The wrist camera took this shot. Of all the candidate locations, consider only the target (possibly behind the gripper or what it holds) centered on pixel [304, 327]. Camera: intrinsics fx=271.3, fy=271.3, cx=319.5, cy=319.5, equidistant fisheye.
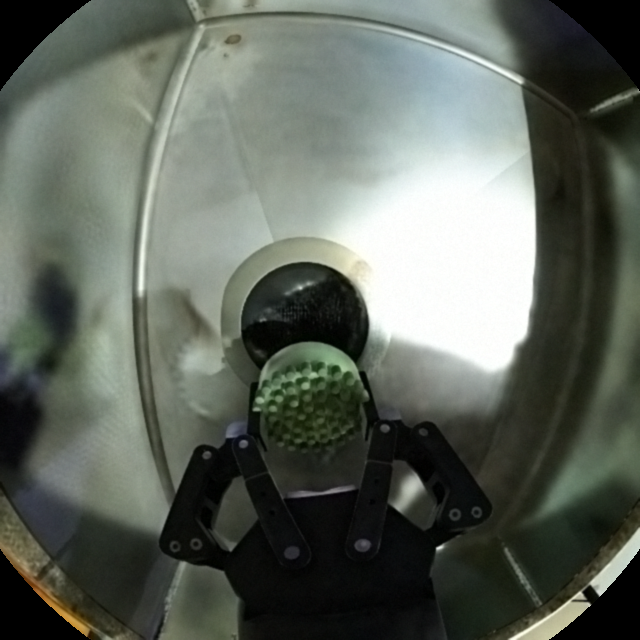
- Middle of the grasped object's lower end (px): (309, 381)
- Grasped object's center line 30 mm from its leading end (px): (311, 414)
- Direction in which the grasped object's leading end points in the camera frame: [-0.07, -0.41, 0.91]
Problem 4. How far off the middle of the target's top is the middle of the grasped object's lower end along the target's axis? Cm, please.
Can't tell exactly when looking along the axis: about 0.50 to 2.30 cm. A side view would settle it.
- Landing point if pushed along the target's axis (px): (309, 375)
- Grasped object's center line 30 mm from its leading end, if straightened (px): (309, 403)
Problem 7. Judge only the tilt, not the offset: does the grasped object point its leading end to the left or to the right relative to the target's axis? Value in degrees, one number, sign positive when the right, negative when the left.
-2
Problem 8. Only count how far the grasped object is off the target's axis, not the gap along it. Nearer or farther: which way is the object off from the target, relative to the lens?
Farther
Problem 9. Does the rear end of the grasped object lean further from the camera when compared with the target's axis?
Yes
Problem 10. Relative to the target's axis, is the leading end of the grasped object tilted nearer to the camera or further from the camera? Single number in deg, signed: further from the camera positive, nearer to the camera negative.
-14
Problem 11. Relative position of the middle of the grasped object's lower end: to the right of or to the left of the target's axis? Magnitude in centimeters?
Right, 0.38 cm
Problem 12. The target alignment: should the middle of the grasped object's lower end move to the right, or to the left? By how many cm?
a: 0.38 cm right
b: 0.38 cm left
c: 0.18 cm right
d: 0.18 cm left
b
